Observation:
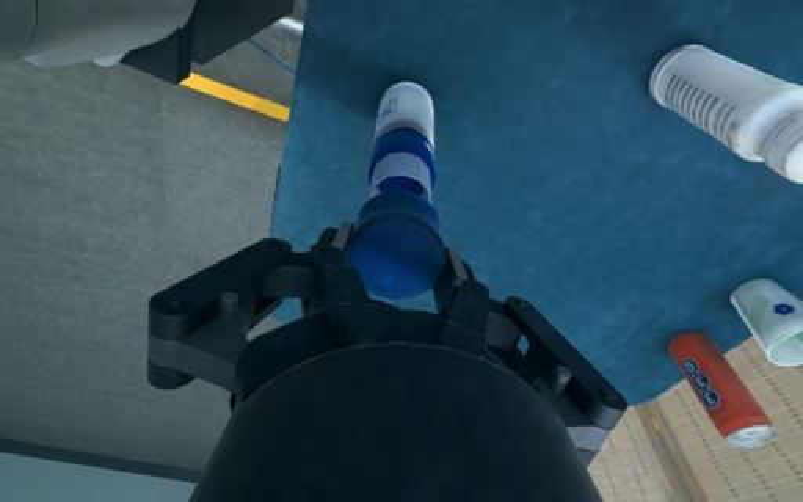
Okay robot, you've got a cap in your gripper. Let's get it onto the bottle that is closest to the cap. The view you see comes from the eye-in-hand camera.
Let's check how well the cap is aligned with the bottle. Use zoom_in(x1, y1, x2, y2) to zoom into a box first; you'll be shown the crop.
zoom_in(270, 110, 470, 310)
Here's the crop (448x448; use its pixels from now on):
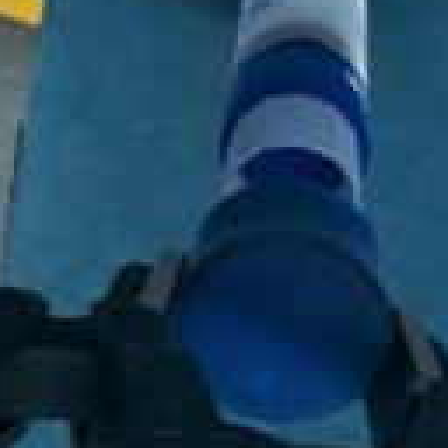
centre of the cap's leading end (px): [286, 266]
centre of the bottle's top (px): [291, 204]
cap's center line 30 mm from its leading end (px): [281, 335]
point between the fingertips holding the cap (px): [279, 324]
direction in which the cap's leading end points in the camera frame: [0.03, -0.54, 0.84]
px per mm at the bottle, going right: 3.6
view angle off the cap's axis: 30 degrees
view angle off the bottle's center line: 32 degrees
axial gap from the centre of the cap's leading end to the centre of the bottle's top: 33.7 mm
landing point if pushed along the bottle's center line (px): [291, 194]

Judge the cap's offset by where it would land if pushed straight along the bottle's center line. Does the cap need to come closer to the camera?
No.

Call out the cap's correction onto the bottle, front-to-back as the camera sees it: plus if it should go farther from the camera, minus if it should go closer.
+3.1 mm

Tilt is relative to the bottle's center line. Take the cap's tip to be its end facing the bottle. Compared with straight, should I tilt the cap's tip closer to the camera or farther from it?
Closer to the camera.
